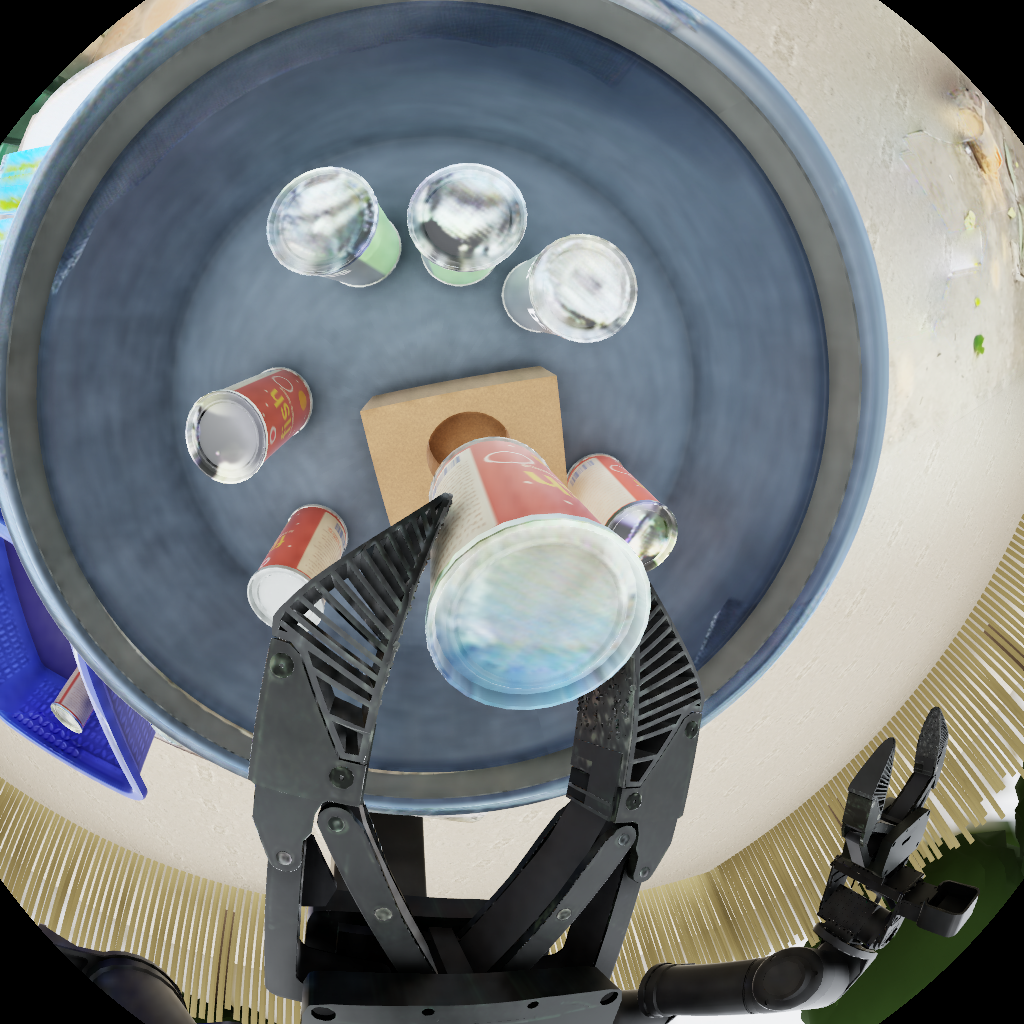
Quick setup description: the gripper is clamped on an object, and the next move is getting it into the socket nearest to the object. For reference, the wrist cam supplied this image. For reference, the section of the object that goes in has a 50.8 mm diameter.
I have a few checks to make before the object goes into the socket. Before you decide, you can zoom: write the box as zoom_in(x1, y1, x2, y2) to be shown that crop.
zoom_in(230, 330, 730, 830)
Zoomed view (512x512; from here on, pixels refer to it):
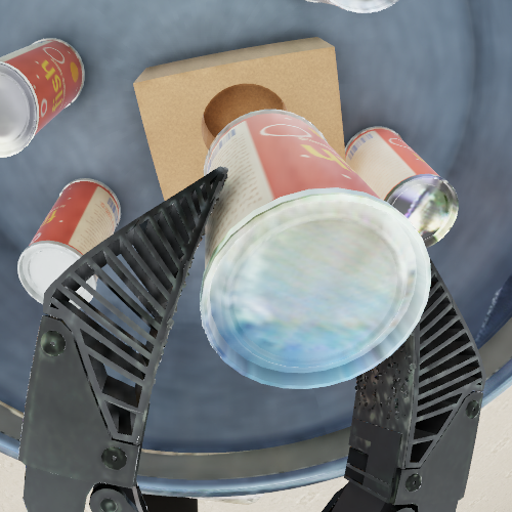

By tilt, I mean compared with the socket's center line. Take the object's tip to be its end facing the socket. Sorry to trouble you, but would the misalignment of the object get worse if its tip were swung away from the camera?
Yes

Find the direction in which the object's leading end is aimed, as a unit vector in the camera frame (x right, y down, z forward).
[-0.17, -0.34, 0.92]

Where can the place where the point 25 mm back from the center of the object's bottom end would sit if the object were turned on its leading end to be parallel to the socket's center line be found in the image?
[277, 203]

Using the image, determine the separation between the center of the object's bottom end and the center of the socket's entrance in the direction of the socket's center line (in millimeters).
89.0

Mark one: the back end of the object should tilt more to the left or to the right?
left

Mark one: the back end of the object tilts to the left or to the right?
right

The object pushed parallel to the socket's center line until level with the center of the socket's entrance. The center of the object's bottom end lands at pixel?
[253, 109]

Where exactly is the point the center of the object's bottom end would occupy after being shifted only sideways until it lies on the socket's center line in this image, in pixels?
[258, 197]

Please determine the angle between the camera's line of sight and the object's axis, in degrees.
20

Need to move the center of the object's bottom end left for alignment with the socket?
Yes

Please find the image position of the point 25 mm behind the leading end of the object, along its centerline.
[278, 197]

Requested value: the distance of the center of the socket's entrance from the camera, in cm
25.9 cm

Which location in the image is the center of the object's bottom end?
[269, 173]

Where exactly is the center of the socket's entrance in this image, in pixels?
[246, 127]

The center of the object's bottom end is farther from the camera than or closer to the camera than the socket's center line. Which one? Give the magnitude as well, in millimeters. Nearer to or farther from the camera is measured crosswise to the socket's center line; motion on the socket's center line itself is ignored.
9.4 mm closer

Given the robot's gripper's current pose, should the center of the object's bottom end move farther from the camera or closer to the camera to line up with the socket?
Farther
